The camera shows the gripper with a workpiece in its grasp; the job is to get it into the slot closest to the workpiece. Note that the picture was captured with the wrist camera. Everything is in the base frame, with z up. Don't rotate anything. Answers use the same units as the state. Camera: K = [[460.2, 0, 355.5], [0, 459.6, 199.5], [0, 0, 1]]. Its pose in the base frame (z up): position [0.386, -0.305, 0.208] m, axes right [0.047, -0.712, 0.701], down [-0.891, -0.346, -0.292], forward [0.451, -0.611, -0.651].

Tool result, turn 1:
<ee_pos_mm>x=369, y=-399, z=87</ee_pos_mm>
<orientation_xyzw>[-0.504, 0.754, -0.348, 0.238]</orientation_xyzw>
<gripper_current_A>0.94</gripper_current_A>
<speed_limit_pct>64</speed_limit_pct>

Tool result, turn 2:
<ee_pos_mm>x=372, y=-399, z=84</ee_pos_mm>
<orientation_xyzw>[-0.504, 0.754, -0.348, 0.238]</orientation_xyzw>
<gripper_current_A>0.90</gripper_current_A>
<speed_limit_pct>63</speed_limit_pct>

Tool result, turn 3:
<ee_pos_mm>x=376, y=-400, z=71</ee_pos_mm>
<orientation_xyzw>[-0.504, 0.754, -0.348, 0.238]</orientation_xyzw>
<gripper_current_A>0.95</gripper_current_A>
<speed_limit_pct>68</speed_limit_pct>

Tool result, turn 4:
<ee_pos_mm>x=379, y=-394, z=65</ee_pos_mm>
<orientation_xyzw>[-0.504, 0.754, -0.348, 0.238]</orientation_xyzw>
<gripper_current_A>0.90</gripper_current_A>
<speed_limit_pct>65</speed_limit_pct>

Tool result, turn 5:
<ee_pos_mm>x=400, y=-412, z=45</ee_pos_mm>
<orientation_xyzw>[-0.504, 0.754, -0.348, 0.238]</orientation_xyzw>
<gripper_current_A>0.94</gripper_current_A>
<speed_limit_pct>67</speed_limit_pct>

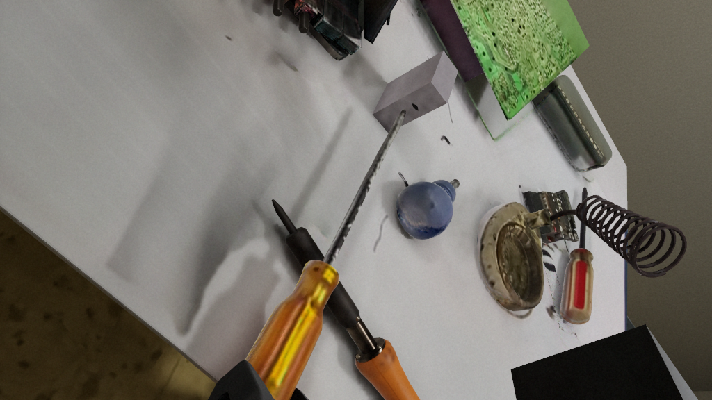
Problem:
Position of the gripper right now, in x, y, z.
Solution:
x=400, y=-412, z=45
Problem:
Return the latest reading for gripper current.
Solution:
0.94 A
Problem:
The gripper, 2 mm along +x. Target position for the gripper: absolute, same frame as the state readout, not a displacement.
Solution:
x=402, y=-412, z=45
